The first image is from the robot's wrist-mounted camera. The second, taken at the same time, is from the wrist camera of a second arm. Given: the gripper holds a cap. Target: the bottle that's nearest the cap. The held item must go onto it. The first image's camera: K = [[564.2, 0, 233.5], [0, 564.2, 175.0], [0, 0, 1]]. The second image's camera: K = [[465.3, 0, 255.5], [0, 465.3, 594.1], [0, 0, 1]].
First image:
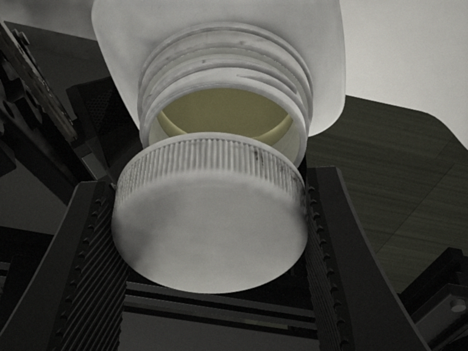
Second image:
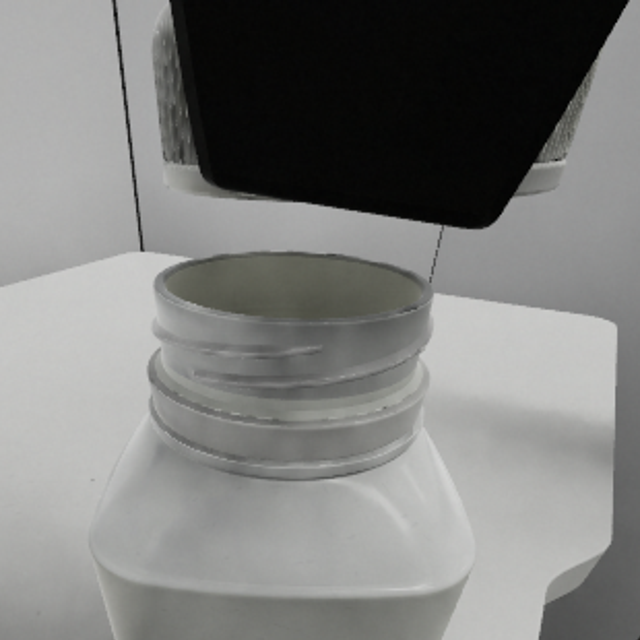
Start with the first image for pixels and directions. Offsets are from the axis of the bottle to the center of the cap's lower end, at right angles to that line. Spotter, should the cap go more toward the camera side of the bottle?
Yes
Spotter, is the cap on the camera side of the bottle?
No
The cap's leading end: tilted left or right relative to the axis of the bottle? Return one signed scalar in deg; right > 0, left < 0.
-0.8
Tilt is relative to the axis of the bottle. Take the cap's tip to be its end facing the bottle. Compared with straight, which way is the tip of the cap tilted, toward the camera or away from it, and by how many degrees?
Away from the camera, 1.6°
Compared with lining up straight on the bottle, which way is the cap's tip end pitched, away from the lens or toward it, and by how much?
Away from the lens, 1.6°
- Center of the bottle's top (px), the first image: (224, 147)
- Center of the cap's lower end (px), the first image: (211, 200)
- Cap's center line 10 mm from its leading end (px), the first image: (210, 238)
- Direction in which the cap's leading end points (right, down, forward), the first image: [-0.01, -0.73, 0.68]
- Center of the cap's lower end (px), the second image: (352, 183)
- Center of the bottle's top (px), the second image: (292, 278)
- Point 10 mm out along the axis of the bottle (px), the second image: (299, 173)
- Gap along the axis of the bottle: 9.6 mm
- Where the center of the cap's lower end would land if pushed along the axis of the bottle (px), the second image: (339, 287)
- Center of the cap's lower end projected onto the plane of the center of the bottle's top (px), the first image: (212, 167)
